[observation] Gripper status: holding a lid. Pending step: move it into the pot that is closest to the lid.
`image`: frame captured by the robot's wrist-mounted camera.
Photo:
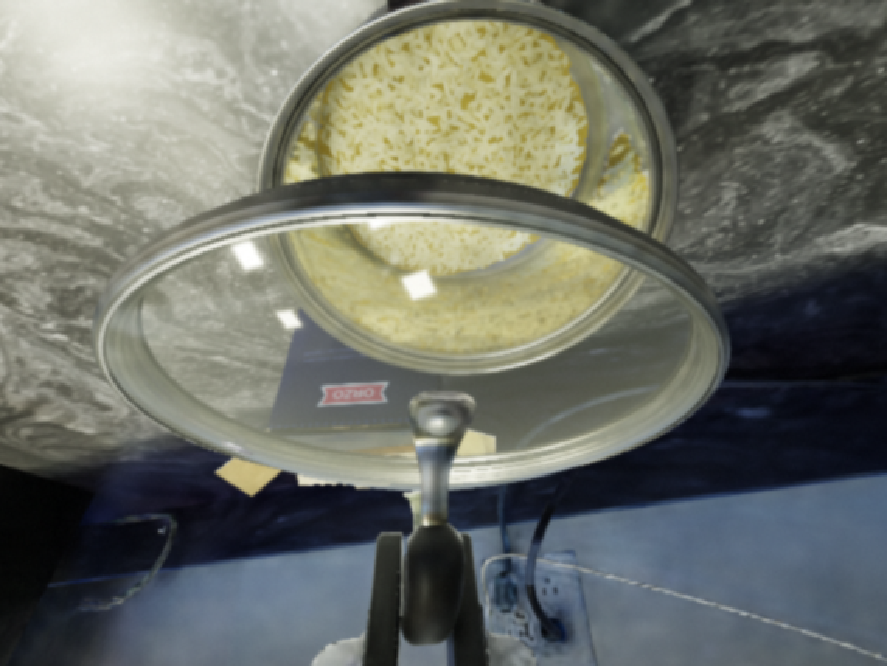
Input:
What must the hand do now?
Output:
Swing the lid's tail end 8° toward the camera, pivoting on its leading end. Shift the lid 17 mm right and 3 mm away from the camera. Then guide it straight in.
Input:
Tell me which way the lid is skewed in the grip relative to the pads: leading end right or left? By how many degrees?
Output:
1° right
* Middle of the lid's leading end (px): (427, 388)
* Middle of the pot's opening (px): (468, 260)
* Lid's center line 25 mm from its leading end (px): (425, 461)
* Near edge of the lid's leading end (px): (390, 168)
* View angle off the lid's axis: 64°
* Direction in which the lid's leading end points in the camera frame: [-0.01, -0.88, 0.47]
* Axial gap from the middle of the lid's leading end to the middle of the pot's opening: 72 mm
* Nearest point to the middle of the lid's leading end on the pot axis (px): (478, 392)
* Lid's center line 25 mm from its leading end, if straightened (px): (426, 457)
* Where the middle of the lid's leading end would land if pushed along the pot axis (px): (429, 255)
